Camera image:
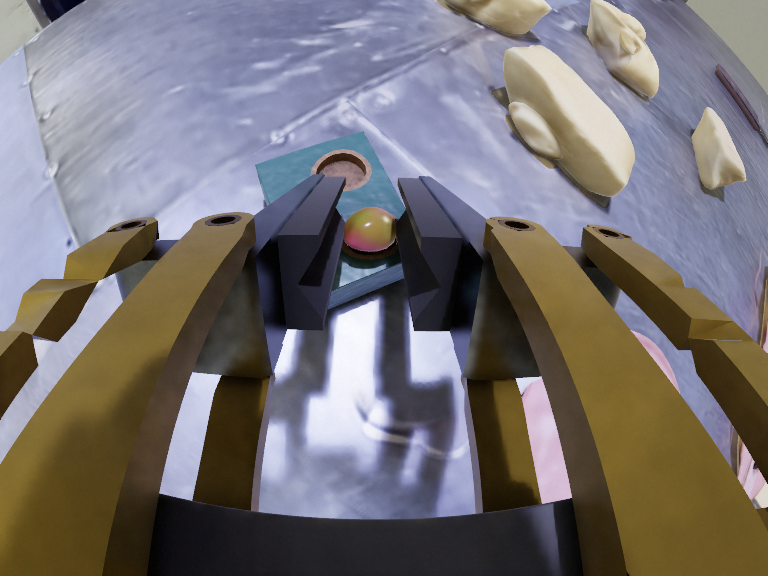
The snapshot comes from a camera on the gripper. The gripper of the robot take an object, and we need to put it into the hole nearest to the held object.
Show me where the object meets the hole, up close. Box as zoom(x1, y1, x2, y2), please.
zoom(300, 170, 430, 300)
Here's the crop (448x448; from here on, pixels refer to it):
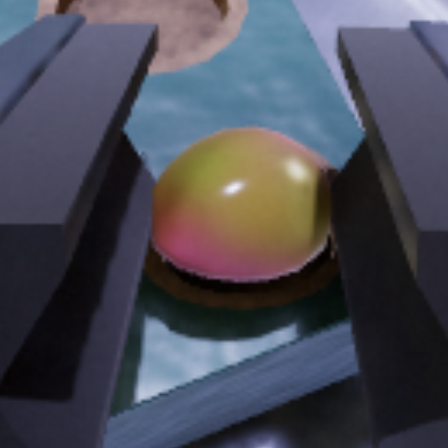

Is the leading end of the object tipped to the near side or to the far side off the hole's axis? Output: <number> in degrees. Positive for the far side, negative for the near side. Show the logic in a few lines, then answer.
If it were straight, the object would be seen about 25° from end-on
It's seen about 31° from end-on
Its top leans 31 - 25 = 6° to the far side, so its leading end points to the near side
Answer: -6

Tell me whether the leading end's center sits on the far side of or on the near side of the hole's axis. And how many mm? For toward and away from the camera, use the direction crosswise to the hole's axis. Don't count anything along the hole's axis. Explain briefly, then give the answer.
Leading end at (235, 219), hole at (248, 224)
Gap along the axis ≈ 11.0 mm
Pushed straight in, it lands at (224, 259)
Its miss has a component of 39.8 px to the near side
Scale that way ≈ 7.92 px/mm
Offset = 39.8 / 7.92 = 5.0 mm
Answer: near side, 5.0 mm

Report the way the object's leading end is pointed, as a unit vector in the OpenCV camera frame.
[-0.30, 0.32, 0.90]

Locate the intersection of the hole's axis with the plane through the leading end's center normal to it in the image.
(260, 183)

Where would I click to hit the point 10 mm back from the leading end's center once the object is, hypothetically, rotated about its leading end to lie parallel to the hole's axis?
(246, 178)
